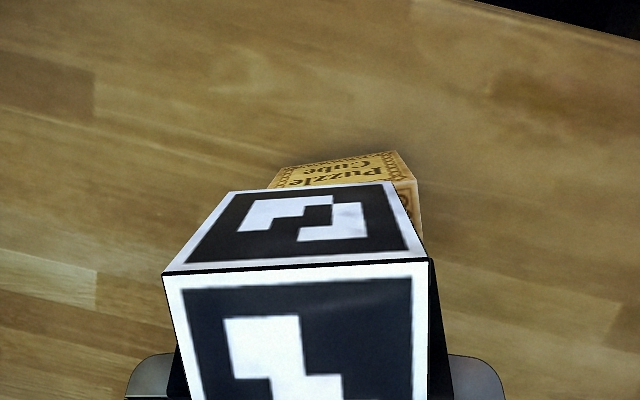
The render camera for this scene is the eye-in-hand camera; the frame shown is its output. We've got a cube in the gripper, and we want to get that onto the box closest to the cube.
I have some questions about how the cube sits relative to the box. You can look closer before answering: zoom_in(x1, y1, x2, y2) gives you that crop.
zoom_in(130, 40, 490, 400)
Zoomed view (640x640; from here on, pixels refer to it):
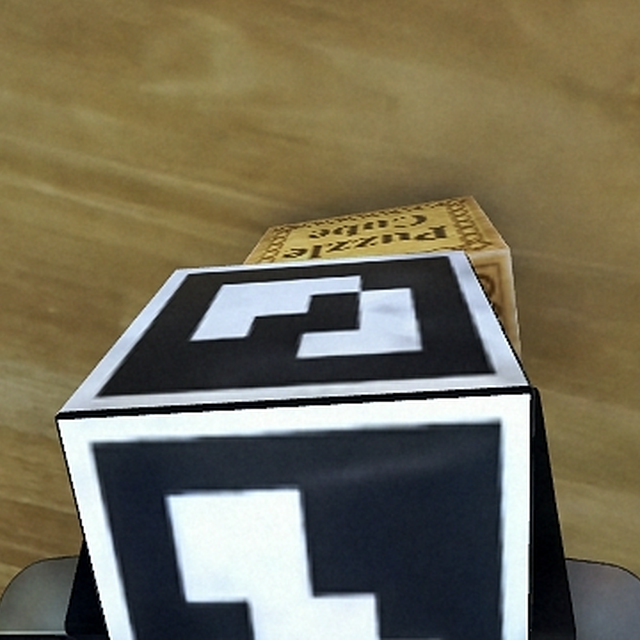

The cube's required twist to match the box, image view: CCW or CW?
CCW

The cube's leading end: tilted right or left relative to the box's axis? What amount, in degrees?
2° left

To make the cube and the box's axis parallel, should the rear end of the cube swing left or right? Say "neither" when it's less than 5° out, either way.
neither

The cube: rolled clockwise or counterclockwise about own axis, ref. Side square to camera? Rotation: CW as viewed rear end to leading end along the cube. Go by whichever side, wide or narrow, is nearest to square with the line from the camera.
counterclockwise
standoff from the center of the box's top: 4.3 mm
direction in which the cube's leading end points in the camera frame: [0.03, -0.33, 0.94]

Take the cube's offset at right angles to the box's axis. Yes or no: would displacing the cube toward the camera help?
No

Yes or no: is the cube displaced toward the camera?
Yes
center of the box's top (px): x=384, y=402

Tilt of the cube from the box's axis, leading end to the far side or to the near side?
near side

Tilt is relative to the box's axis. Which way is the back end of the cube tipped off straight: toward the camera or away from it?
The back end is tipped away from the camera.
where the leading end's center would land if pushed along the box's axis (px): x=332, y=381
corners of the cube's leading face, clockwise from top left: x=173, y=268, x=466, y=249, x=471, y=500, x=213, y=512
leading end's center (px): x=330, y=390
